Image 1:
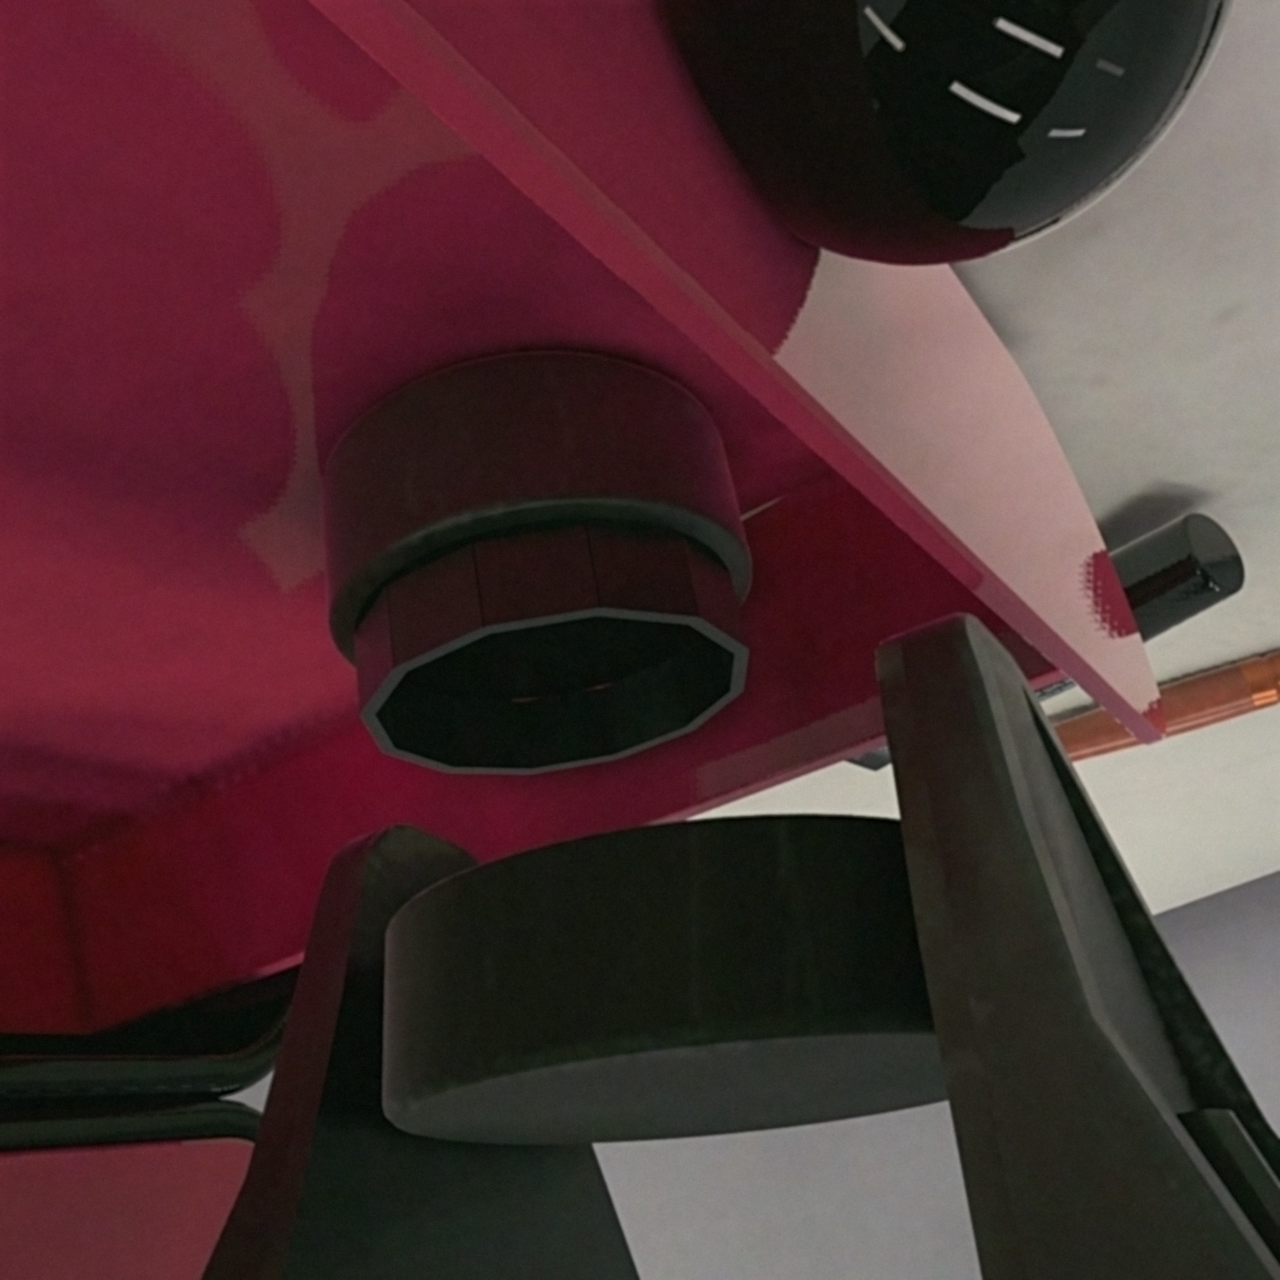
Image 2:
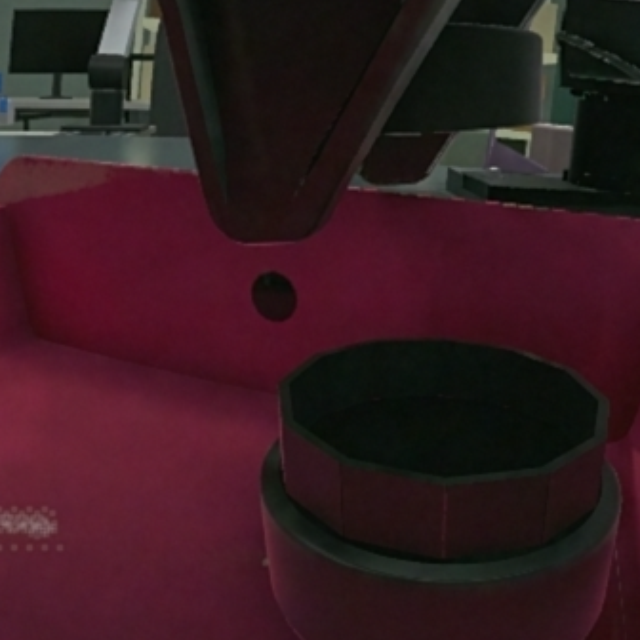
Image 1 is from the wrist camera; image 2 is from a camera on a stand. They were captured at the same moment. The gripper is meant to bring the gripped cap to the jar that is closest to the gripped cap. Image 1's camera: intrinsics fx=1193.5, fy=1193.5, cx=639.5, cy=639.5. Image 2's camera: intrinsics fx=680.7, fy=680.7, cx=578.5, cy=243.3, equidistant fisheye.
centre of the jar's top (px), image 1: (560, 702)
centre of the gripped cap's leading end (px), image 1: (702, 919)
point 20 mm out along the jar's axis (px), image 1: (589, 885)
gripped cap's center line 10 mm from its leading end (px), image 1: (716, 1054)
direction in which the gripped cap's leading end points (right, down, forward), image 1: [-0.08, -0.87, 0.48]
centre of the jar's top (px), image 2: (444, 394)
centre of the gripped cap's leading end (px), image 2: (380, 124)
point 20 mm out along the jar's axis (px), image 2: (455, 234)
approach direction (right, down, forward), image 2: [-0.11, 0.97, 0.19]
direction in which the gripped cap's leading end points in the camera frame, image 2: [-0.02, 0.97, 0.24]
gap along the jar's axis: 30.7 mm
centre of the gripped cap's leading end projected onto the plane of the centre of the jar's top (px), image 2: (368, 324)
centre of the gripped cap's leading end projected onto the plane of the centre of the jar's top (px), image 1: (634, 574)
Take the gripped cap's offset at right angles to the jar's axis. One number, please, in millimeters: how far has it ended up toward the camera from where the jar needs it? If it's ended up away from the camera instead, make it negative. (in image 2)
-24.7 mm
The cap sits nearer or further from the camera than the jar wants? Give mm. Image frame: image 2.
Further, 24.7 mm.
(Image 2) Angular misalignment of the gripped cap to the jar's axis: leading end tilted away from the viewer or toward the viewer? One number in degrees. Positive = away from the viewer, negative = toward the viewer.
1
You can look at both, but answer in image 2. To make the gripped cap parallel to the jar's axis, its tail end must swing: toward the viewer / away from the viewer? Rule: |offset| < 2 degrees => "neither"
neither
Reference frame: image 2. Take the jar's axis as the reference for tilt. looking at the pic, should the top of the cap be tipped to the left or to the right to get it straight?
right
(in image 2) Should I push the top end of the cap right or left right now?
Right
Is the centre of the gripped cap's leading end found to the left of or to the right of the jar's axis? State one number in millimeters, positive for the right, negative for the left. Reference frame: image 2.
-10.8
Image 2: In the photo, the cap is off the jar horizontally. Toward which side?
The left side
